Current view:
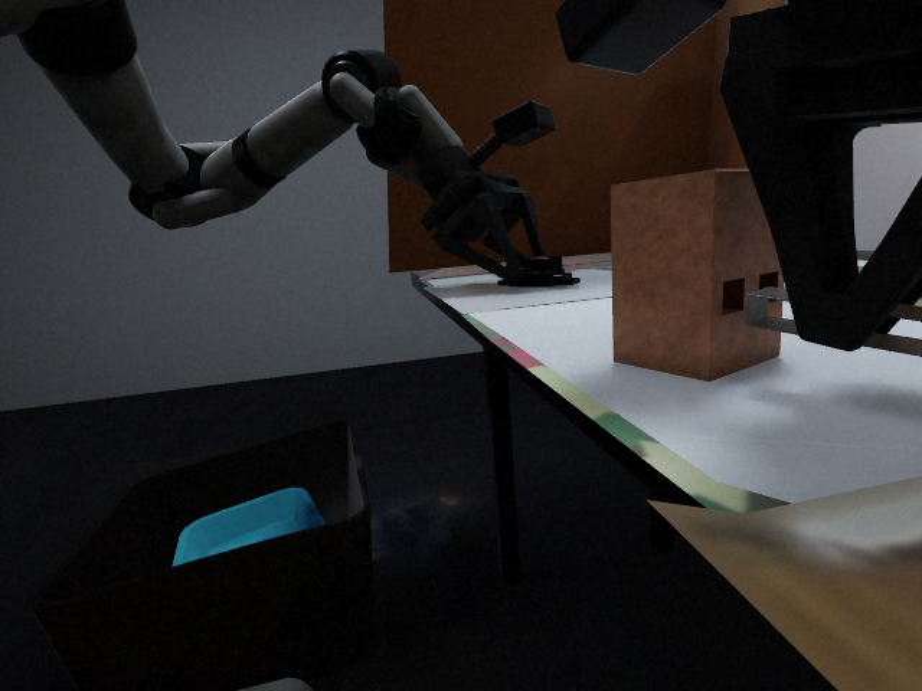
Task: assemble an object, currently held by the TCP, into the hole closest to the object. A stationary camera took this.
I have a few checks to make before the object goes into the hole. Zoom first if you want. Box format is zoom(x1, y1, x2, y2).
zoom(660, 140, 920, 400)
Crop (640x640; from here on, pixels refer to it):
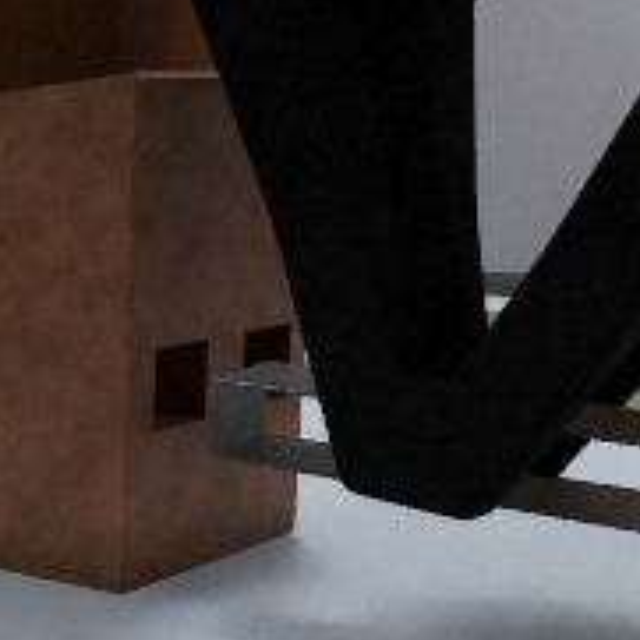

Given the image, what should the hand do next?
Swing the object's back end 4° up in the image, pivoting on its leading end. Twist it 5° clockwise, as seen from its back end. Shift the object 2.6 mm up in the image and 4.6 mm away from the camera. Then guide it straight in.

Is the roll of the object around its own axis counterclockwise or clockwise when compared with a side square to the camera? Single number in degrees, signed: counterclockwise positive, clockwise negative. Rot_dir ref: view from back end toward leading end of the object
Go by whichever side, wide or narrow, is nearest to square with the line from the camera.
17

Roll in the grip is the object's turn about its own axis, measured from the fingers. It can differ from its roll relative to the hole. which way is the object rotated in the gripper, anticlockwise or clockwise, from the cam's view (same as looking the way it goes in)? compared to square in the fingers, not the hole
anticlockwise

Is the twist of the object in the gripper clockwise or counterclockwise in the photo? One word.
counterclockwise
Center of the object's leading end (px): [237, 408]
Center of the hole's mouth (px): [181, 385]
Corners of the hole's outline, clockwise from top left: [155, 349], [208, 339], [205, 419], [152, 432]
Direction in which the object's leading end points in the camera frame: [-0.55, -0.21, 0.81]
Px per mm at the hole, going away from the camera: 4.0
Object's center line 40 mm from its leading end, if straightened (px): [624, 436]
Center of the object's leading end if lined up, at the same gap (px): [258, 389]
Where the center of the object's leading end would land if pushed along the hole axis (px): [160, 402]
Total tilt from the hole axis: 4°
